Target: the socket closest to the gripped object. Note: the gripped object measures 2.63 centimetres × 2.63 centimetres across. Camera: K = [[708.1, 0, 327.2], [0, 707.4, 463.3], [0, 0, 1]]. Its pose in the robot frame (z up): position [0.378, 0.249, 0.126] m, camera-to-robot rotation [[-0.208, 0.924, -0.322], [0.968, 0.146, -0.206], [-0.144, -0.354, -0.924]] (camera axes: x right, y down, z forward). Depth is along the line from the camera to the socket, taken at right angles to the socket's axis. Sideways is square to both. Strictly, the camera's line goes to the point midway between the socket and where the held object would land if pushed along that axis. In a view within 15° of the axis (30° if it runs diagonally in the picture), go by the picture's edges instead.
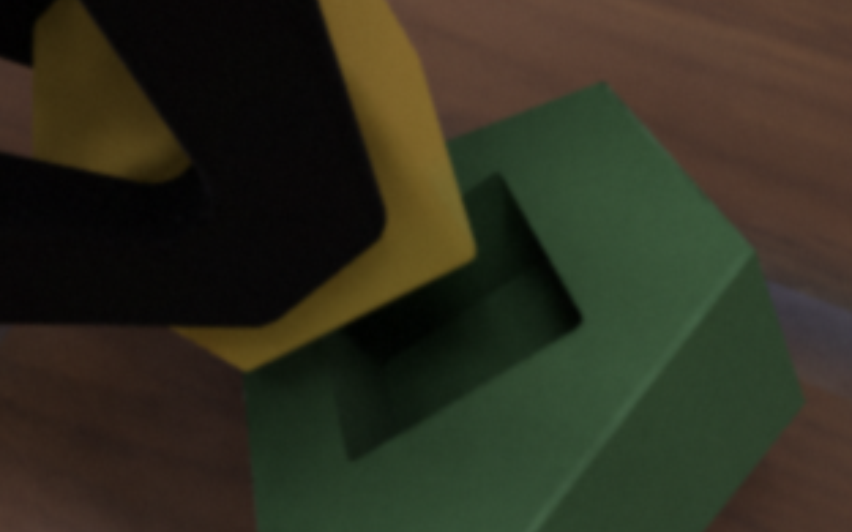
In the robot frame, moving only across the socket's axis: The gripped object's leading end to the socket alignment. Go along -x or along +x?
+x
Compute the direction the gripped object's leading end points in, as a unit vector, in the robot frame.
[-0.12, 0.39, -0.91]
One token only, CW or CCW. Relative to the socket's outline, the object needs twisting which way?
CCW
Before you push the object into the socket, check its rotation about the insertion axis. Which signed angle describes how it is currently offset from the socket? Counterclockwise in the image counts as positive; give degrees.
-8.3°
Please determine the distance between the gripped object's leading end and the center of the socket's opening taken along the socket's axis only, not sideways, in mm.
14
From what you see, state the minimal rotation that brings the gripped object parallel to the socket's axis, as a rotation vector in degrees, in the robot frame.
[8, -9, -5]
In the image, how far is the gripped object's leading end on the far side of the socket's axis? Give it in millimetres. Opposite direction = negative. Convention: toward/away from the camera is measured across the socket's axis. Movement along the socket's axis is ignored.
4
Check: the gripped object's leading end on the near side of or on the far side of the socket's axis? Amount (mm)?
4 mm to the far side
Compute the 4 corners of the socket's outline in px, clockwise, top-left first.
[314, 303], [498, 169], [586, 322], [348, 465]
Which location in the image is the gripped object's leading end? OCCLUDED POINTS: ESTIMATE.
[332, 218]
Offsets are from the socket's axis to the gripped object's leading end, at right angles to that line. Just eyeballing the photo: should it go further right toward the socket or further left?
It should go further right.
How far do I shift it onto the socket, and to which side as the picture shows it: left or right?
1 mm to the right
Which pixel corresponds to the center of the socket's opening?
[426, 311]
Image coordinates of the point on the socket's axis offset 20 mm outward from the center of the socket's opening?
[314, 189]
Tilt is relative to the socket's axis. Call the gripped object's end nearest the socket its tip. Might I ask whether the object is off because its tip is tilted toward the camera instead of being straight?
No
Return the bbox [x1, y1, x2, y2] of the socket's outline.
[314, 169, 586, 465]
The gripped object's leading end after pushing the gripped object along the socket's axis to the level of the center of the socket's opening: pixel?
[406, 298]
